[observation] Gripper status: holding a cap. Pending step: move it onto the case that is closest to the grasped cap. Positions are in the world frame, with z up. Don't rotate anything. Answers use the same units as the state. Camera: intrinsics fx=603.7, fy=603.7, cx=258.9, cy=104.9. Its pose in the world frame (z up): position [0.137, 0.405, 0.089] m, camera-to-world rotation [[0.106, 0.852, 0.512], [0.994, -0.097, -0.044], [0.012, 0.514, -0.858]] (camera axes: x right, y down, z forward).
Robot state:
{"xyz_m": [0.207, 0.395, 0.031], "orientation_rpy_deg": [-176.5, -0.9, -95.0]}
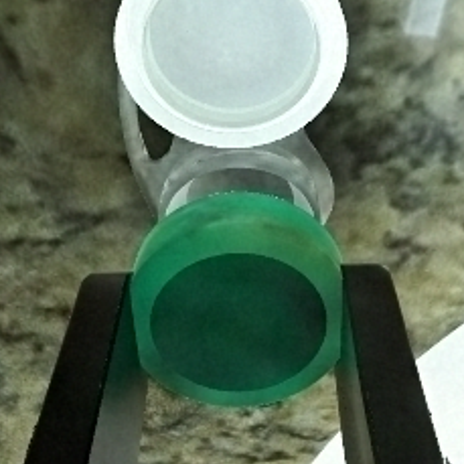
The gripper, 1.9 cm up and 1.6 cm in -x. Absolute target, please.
[0.191, 0.395, 0.050]
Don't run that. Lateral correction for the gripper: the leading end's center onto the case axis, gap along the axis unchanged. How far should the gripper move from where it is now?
[0.000, 0.000, 0.000]
